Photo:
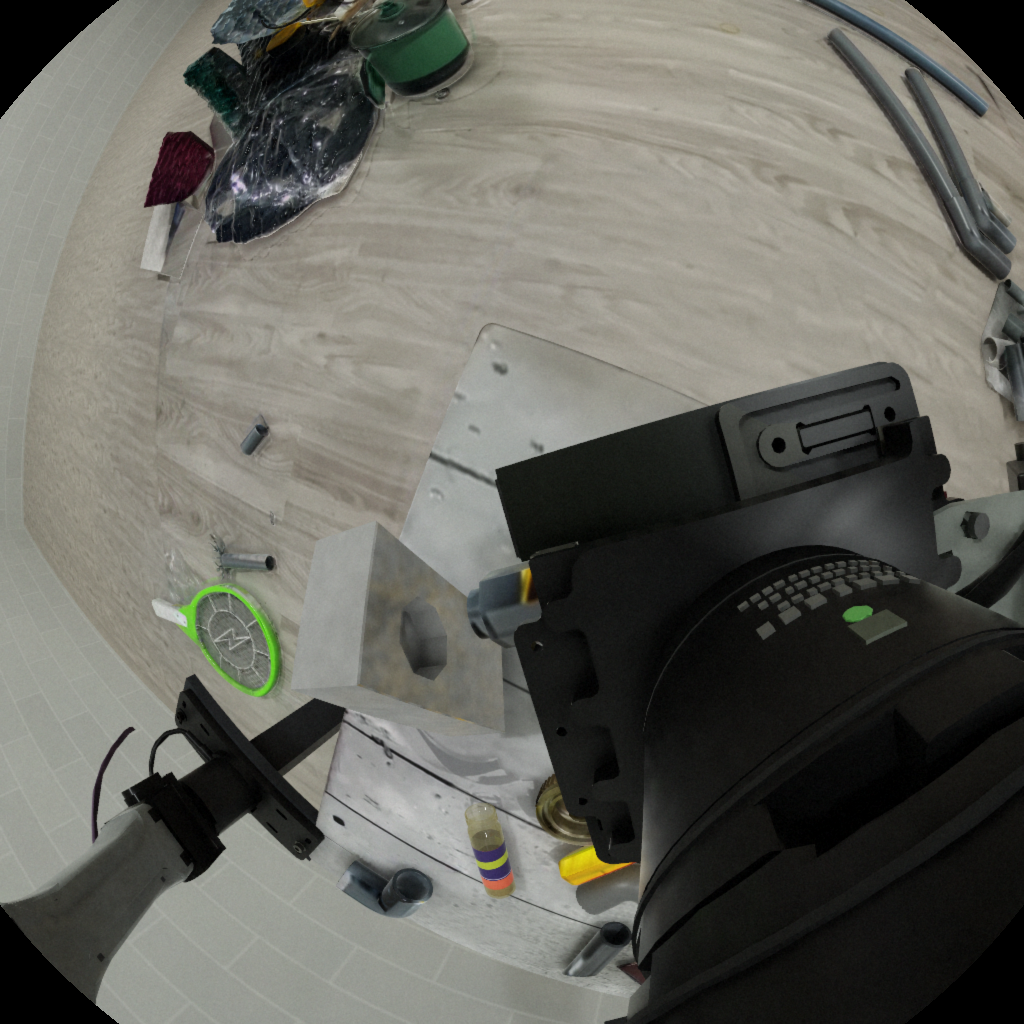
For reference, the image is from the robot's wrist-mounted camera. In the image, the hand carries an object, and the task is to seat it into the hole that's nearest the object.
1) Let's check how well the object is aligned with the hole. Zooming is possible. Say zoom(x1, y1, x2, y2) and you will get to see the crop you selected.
zoom(340, 520, 570, 750)
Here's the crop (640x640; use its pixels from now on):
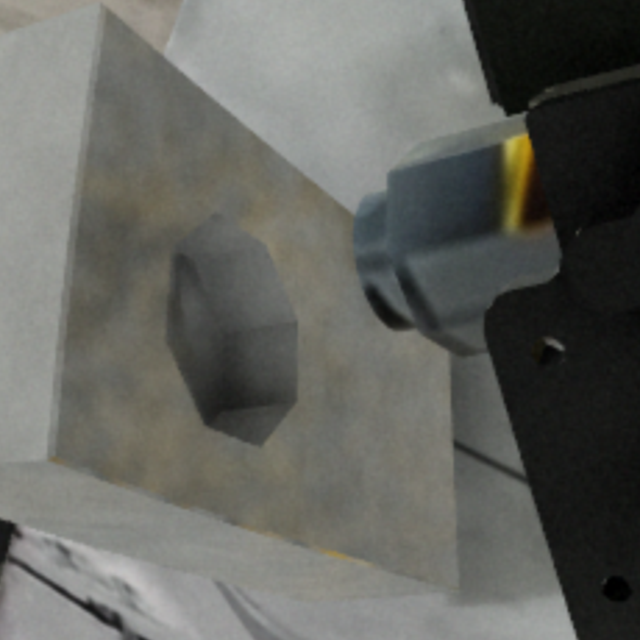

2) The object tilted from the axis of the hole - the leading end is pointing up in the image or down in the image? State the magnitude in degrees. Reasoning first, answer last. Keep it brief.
Leading end at (388, 261)
20 mm back along its center line: (515, 232)
If it were straight, that would be at (516, 234)
The difference has a component of 1.8 px up in the image
At about 7.08 px/mm, that's 1.8 / 7.08 = 0.3 mm
Its rear end leans asin(0.3 / 20) = 1° that way, so its leading end points down in the image
Final answer: down, 1 degree

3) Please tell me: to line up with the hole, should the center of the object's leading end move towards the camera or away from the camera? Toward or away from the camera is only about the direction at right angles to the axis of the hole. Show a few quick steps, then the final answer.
Leading end at (388, 261), hole at (237, 329)
Gap along the axis ≈ 15.4 mm
Pushed straight in, it lands at (297, 279)
Its miss has a component of 68.8 px away from the camera
Scale that way ≈ 3.45 px/mm
Offset = 68.8 / 3.45 = 19.9 mm
Final answer: towards

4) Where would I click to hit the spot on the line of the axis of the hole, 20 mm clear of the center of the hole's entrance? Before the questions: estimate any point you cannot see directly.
(367, 306)

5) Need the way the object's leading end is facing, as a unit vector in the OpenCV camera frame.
[-0.91, 0.28, 0.29]

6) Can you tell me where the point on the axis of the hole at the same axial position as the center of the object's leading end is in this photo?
(336, 312)
